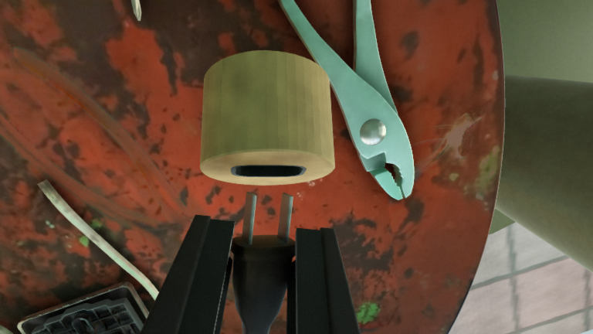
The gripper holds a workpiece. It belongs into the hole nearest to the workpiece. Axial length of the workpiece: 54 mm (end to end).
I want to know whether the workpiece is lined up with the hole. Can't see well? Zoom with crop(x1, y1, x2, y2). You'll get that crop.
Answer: crop(110, 84, 360, 334)
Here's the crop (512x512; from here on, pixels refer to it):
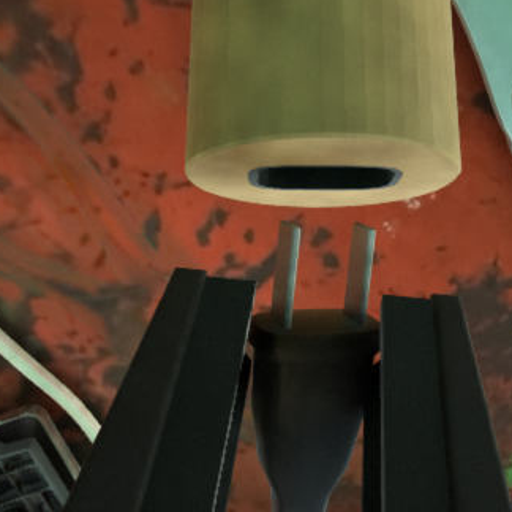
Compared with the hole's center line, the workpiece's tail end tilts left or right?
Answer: Left
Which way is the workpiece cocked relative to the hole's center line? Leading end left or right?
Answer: Right
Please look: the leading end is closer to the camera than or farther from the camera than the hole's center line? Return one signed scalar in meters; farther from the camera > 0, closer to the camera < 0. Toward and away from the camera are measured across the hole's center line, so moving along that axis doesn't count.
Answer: -0.008
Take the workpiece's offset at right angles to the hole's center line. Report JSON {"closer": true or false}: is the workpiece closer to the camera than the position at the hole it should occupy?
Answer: {"closer": true}
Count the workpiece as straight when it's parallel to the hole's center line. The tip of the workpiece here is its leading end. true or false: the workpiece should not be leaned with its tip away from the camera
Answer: false
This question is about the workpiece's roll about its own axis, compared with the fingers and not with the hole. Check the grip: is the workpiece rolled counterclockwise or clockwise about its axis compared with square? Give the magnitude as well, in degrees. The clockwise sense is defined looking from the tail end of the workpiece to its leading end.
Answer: Clockwise, 23 degrees
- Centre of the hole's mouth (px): (325, 178)
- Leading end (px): (328, 224)
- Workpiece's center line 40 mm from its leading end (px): (303, 460)
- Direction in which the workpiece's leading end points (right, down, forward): [0.11, -0.99, -0.07]
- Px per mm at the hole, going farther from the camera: 1.4
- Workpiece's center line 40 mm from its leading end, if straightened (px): (331, 492)
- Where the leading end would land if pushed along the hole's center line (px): (327, 166)
